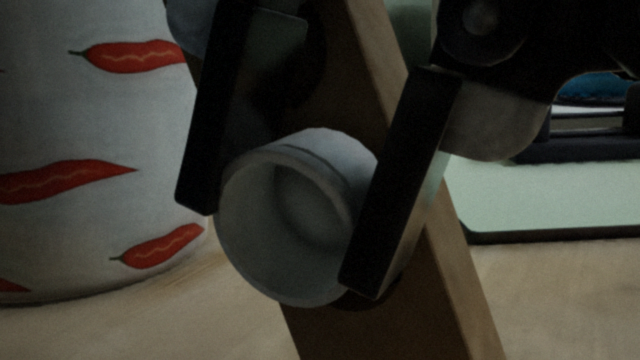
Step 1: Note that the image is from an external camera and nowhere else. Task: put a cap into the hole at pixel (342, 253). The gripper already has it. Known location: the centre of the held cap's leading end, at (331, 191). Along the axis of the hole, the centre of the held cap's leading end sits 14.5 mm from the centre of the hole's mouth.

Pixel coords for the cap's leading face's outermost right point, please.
(396, 202)
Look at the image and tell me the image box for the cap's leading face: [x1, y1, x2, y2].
[274, 125, 395, 253]
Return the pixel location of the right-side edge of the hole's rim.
(403, 264)
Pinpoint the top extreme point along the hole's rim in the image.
(343, 193)
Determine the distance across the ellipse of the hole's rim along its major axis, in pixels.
127 px
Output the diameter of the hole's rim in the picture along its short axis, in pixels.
107 px
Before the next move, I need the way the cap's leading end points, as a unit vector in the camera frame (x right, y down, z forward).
[0.47, -0.35, 0.81]
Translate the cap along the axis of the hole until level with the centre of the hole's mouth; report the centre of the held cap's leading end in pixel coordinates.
(356, 175)
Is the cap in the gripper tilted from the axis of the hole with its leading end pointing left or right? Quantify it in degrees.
right, 4 deg
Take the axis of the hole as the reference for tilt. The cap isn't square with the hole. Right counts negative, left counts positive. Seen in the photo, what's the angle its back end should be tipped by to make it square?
-4°
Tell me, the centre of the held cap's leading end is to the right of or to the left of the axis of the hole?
right
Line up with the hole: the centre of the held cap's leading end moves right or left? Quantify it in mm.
left, 3.3 mm
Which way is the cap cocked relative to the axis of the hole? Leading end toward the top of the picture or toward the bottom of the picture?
up
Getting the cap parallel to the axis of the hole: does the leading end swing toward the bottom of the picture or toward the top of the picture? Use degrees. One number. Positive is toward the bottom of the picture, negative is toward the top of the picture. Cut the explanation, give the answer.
7
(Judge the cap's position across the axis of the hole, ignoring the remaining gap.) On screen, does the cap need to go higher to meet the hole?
No
